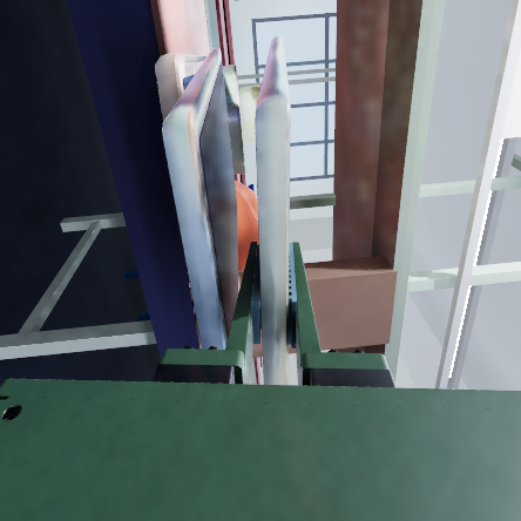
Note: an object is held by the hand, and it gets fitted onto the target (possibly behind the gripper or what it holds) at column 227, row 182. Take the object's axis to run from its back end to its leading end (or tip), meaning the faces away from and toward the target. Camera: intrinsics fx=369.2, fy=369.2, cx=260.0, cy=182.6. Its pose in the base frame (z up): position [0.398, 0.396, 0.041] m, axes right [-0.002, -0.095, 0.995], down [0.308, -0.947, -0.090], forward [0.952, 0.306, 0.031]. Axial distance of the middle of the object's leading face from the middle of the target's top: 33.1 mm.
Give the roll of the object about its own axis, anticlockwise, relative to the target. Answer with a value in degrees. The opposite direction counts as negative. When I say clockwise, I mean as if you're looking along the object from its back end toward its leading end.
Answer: 0.6
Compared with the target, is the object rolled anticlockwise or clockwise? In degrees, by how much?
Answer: anticlockwise, 0.6°
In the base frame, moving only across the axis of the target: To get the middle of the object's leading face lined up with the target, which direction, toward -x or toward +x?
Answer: +x
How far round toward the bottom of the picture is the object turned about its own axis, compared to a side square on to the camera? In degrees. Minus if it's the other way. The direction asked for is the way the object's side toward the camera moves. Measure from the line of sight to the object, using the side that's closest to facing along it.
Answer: 24.4
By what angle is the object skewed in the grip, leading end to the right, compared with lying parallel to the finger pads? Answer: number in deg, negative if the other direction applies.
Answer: -89.9
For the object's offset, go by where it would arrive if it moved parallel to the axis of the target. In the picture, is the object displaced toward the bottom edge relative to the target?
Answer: No
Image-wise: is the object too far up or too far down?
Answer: Too far up
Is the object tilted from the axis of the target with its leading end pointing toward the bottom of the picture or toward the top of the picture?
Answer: up
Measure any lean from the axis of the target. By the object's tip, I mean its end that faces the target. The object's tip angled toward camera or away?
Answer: away
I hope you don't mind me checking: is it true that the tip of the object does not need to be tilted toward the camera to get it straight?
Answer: No
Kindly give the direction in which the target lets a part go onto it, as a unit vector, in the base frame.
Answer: [0.00, 0.00, -1.00]
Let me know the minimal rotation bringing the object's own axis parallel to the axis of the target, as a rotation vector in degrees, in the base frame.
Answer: [-6, 3, 0]
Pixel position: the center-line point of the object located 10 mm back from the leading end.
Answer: (282, 176)
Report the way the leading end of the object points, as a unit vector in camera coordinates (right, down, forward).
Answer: [-1.00, 0.00, 0.05]
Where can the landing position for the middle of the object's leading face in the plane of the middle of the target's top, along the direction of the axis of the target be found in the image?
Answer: (226, 180)
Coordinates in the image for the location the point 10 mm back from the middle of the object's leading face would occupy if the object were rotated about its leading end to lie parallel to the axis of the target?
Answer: (282, 175)
